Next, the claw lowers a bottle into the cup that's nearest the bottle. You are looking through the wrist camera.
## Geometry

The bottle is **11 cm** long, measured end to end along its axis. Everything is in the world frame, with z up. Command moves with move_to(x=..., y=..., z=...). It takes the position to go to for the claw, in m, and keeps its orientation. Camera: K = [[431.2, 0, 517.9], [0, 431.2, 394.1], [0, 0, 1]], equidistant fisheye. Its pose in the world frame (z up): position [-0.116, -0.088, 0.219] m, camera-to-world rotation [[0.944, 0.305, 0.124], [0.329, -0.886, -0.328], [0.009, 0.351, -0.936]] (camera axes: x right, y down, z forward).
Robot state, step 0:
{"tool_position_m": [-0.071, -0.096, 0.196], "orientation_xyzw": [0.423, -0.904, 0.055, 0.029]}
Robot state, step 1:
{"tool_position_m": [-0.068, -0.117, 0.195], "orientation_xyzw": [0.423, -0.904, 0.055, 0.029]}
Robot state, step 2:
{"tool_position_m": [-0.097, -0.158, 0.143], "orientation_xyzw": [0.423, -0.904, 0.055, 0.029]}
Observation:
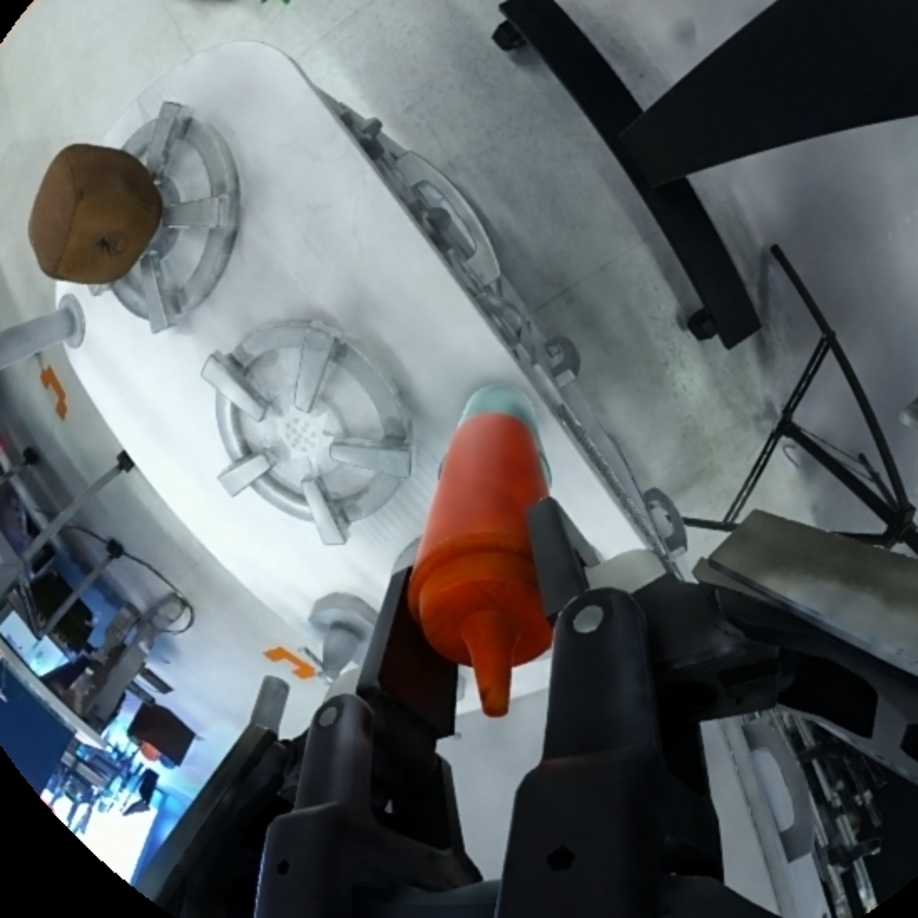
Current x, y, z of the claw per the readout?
[-0.097, -0.158, 0.143]
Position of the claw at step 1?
[-0.068, -0.117, 0.195]
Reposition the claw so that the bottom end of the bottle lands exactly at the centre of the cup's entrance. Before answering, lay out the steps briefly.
Now at [-0.097, -0.158, 0.143]
Move by [0.005, -0.016, -0.006]
x: -0.097 + 0.005 = -0.092
y: -0.158 - 0.016 = -0.174
z: 0.143 - 0.006 = 0.137
=> move_to(x=-0.092, y=-0.174, z=0.137)
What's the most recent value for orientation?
[0.423, -0.904, 0.055, 0.029]
